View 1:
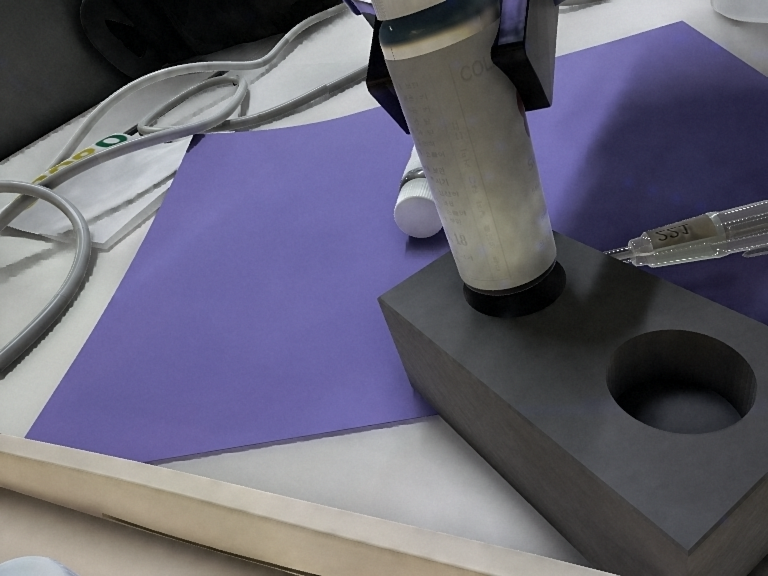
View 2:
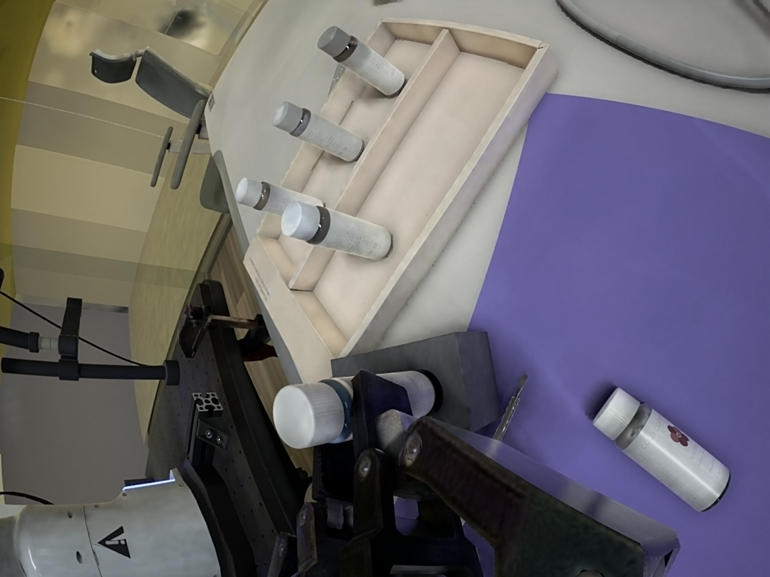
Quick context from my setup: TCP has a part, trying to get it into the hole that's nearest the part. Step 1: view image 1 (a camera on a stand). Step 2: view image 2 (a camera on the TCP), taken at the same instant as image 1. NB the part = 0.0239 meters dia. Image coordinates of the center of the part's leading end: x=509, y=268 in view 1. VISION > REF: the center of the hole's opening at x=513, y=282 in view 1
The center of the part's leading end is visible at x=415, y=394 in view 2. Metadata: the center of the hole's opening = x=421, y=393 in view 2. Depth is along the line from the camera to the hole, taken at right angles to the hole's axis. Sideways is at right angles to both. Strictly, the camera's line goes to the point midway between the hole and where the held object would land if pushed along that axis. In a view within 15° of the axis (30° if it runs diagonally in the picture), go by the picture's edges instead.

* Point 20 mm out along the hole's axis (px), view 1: x=501, y=217
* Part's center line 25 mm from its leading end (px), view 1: x=483, y=180
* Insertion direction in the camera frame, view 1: [0.28, 0.75, 0.60]
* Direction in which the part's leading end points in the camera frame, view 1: [0.35, 0.77, 0.53]
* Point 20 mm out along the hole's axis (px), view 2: x=396, y=399
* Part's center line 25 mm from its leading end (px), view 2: x=386, y=400
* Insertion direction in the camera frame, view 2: [0.65, 0.10, 0.75]
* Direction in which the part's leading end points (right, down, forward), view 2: [0.57, 0.15, 0.80]
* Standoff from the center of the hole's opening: 4.9 mm
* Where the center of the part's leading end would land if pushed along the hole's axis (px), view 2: x=420, y=392
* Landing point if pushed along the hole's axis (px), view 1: x=511, y=283
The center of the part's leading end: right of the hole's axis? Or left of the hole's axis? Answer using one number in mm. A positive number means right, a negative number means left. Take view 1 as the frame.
-0.4
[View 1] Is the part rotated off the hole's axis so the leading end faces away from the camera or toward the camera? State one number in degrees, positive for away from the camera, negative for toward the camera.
-4
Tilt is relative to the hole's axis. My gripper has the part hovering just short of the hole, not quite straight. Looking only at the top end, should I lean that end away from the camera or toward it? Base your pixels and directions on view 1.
Toward the camera.
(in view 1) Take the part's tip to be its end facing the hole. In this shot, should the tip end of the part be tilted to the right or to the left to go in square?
It should be tilted to the left.
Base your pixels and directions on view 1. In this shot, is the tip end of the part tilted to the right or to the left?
It's tilted to the right.
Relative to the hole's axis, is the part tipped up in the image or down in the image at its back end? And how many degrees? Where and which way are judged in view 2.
0 deg
